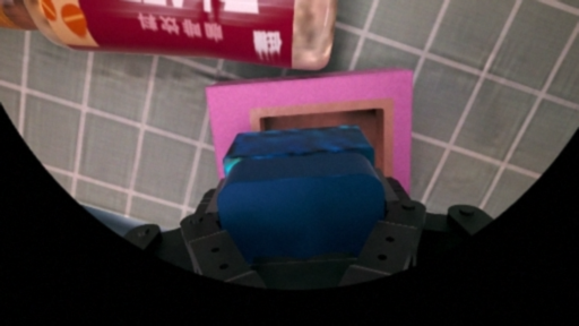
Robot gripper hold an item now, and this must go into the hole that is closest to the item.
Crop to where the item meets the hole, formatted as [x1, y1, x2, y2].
[150, 40, 430, 320]
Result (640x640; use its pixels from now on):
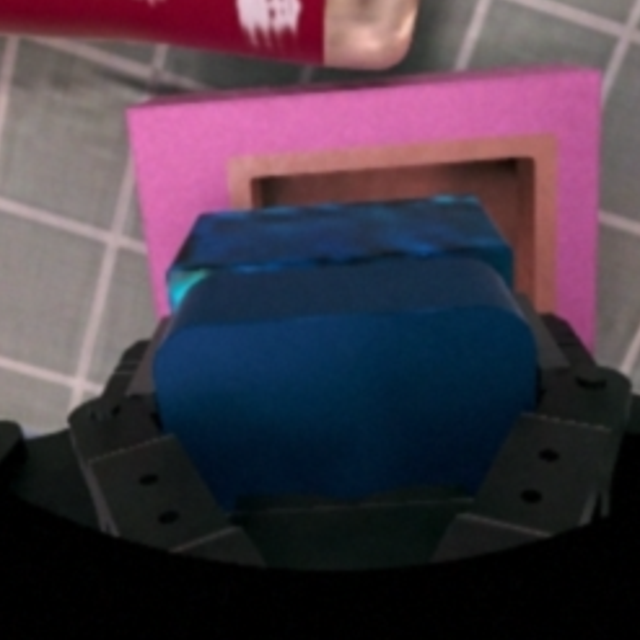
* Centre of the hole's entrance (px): (398, 300)
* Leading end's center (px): (344, 330)
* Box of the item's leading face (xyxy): [196, 193, 478, 451]
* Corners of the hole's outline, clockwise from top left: (249, 177), (535, 155), (535, 413), (276, 429)
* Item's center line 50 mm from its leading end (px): (350, 445)
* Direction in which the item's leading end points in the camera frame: [0.01, -0.35, 0.94]
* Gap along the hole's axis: 6.9 mm
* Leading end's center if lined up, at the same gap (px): (400, 310)
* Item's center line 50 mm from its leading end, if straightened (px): (345, 433)
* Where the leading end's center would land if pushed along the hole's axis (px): (344, 320)

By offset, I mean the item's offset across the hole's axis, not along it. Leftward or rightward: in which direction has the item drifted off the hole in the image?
Leftward

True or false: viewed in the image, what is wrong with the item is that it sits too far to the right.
False

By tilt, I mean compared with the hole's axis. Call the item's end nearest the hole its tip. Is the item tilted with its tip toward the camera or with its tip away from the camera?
It's tilted 2.8° with its tip toward the camera.

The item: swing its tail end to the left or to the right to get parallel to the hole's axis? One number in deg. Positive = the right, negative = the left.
-0.8

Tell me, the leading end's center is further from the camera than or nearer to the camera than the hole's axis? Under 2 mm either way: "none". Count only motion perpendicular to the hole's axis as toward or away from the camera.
Further
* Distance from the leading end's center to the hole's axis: 14.0 mm
